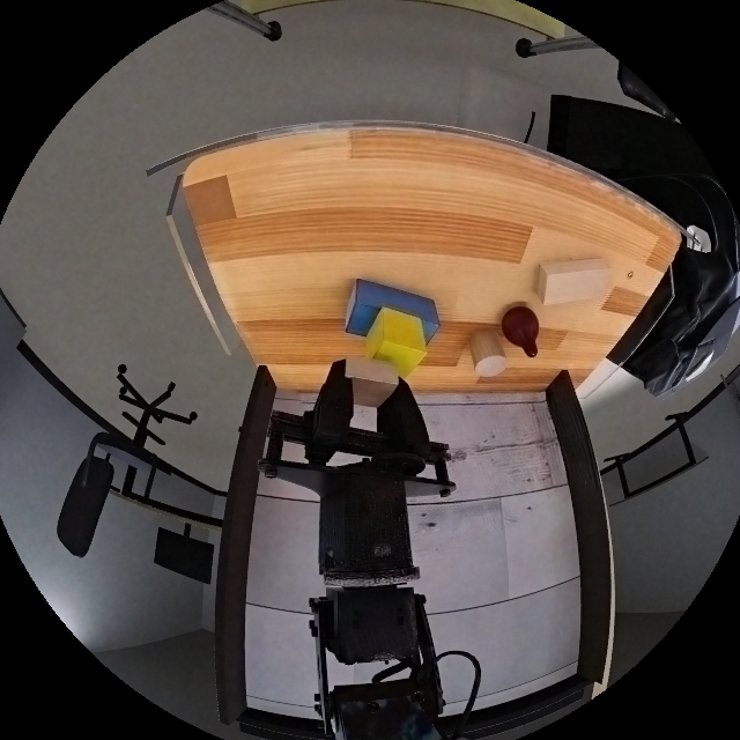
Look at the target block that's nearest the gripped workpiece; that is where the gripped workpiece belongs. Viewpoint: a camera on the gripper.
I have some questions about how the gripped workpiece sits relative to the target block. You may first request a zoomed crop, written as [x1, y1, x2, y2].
[260, 300, 430, 470]
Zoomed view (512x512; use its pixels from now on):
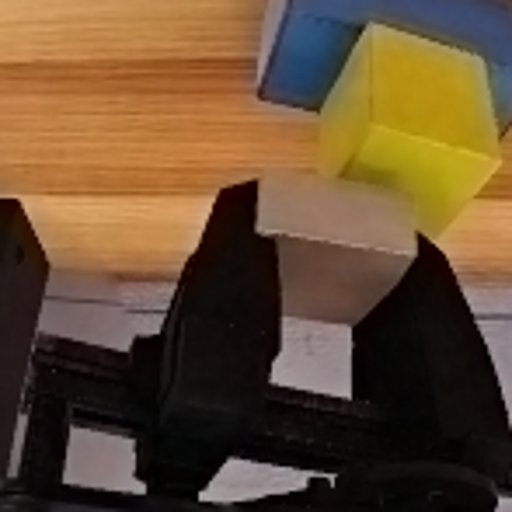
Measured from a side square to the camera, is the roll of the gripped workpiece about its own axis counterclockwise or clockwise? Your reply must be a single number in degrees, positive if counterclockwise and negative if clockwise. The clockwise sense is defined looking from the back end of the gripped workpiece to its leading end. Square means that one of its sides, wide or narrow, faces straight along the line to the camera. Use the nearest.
-13
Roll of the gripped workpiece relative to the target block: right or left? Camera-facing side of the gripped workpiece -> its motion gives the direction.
Left
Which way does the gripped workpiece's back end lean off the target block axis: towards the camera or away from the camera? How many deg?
Away, 1°
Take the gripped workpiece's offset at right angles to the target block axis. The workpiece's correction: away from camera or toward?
Toward the camera.
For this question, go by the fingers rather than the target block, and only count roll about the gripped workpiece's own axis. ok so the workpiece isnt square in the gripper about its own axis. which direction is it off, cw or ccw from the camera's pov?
ccw
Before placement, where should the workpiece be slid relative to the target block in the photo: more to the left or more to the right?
It should be slid more to the right.
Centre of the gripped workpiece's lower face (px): (321, 221)
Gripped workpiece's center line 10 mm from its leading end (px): (319, 264)
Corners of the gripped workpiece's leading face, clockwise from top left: (262, 163), (415, 190), (370, 270), (237, 249)
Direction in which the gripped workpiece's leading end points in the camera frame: [0.02, -0.81, 0.58]
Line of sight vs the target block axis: 52°
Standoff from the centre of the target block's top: 4.5 mm
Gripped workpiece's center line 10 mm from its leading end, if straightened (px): (320, 263)
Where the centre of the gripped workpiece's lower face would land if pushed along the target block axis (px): (321, 203)
